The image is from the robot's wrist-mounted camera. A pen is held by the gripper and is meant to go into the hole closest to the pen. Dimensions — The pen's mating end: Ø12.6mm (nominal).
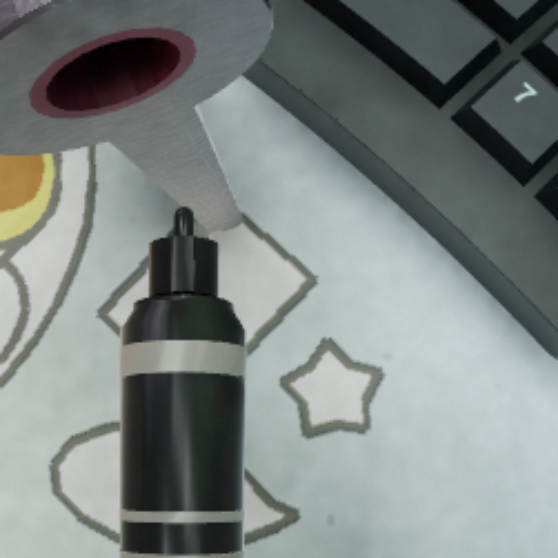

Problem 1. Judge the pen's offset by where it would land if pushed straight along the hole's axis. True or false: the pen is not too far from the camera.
False
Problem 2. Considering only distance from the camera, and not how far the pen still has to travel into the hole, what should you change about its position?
Move it closer to the camera
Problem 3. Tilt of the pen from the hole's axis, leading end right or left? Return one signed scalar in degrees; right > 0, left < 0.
+19.6
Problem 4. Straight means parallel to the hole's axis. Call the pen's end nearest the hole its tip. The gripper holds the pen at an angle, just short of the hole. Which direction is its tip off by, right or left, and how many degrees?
Right, 19.6 degrees
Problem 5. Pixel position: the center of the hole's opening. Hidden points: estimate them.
[113, 75]
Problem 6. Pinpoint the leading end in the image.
[184, 206]
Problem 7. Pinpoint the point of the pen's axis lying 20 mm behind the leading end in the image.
[182, 398]
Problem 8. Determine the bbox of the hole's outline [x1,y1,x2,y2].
[45, 37, 180, 110]
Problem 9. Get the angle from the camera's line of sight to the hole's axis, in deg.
63.0
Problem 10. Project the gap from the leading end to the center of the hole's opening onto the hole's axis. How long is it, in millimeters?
13 mm
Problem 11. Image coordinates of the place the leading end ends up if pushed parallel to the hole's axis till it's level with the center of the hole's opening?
[142, 100]
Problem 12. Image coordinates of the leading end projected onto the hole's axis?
[158, 189]
